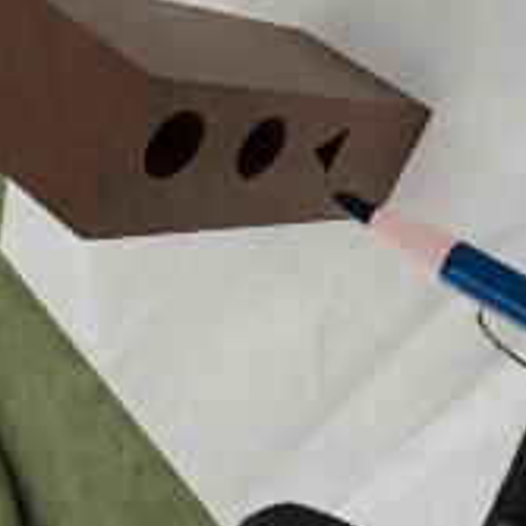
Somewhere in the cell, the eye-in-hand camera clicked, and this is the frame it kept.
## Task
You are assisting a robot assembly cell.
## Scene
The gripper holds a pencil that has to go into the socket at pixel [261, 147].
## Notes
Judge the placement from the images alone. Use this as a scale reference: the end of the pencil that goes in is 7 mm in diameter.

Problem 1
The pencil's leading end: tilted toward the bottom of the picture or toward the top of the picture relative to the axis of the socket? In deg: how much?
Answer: 5 deg down
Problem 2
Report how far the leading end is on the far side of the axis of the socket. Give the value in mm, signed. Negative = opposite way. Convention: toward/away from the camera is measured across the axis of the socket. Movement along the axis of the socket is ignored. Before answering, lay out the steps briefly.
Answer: Leading end at (333, 194), socket at (261, 147)
Gap along the axis ≈ 10.5 mm
Pushed straight in, it lands at (284, 160)
Its miss has a component of 26.1 px to the far side
Scale that way ≈ 3.22 px/mm
Offset = 26.1 / 3.22 = 8.1 mm
=> 8.1
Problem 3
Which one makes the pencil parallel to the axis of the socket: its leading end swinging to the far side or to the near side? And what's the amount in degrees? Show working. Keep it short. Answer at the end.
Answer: If it were straight, the pencil would be seen about 64° from end-on
It's seen about 66° from end-on
Its tail end leans 66 - 64 = 2° to the far side, so its leading end points to the near side
=> 2 deg to the far side
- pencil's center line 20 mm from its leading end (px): (443, 256)
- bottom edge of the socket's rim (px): (241, 177)
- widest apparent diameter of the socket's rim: 71 px
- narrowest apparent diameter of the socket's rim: 36 px
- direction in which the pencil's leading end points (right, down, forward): [-0.80, -0.46, 0.38]
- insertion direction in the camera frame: [-0.75, -0.53, 0.40]
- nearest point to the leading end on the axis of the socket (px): (312, 183)
